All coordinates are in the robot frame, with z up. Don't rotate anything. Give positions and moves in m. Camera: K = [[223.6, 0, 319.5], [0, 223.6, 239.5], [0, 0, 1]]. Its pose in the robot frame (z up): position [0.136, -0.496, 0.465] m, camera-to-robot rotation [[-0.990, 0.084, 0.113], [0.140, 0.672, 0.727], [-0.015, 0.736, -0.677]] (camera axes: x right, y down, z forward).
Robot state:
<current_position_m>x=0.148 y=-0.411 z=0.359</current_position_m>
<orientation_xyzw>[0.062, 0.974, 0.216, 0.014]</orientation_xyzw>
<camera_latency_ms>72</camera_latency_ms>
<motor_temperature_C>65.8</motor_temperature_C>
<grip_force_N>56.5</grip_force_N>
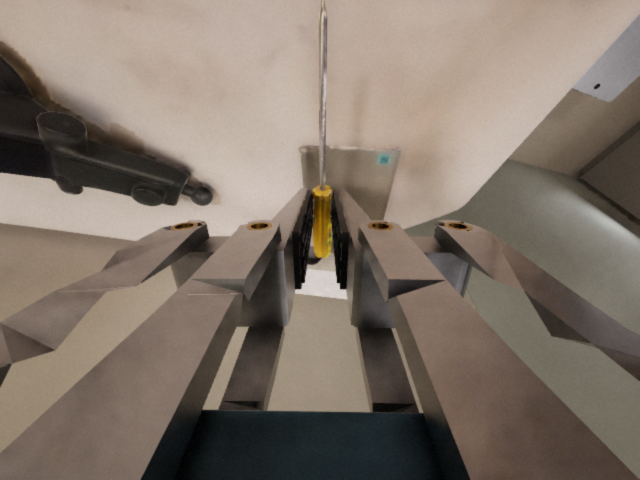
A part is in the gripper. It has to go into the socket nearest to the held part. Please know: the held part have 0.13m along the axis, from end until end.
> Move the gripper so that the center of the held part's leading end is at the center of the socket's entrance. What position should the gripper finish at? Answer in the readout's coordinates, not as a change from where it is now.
x=0.158 y=-0.408 z=0.358
